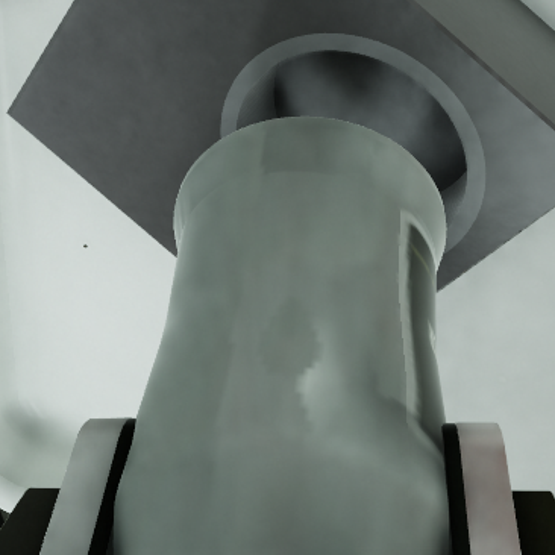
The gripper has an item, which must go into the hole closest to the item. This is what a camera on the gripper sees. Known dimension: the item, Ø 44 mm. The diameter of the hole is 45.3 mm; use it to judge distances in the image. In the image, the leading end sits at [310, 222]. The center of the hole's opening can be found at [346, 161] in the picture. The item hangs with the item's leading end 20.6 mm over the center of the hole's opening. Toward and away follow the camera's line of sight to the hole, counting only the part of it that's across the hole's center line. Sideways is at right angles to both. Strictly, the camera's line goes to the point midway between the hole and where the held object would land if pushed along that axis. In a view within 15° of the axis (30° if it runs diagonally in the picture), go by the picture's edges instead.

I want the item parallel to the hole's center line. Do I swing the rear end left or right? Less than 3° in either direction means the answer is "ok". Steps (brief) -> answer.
Leading end at [310, 222]
50 mm back along its center line: [283, 537]
If it were straight, that would be at [157, 489]
The difference has a component of 134.9 px right
At about 9.21 px/mm, that's 134.9 / 9.21 = 14.6 mm
Its rear end leans asin(14.6 / 50) = 17° that way, so its leading end points left
Answer: left
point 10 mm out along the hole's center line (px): [329, 190]
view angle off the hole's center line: 37°
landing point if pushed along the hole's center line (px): [347, 157]
